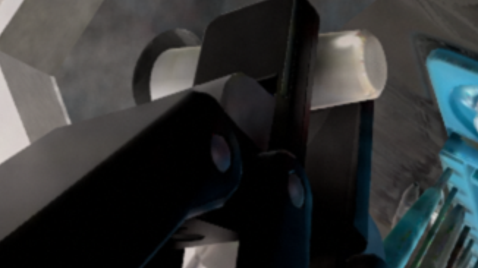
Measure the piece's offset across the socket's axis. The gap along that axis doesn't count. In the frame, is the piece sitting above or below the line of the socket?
Below
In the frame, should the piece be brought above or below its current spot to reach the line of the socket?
Above
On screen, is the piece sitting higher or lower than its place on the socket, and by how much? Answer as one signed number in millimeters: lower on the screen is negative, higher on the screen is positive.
-3 mm
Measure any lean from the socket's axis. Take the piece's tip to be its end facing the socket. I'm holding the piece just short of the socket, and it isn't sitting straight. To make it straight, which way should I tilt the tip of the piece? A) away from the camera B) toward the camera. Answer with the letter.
A
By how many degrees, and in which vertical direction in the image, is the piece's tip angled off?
24.3° down
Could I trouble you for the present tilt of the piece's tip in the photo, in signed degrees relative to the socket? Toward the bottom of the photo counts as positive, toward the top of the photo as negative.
+24.3°
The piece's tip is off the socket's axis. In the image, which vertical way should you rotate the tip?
Up
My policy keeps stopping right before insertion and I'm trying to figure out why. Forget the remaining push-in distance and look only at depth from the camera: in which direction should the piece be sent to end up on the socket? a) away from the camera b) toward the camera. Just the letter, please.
a
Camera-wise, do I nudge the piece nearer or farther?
farther
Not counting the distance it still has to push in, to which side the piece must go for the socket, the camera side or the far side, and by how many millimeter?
To the far side, 1 mm.
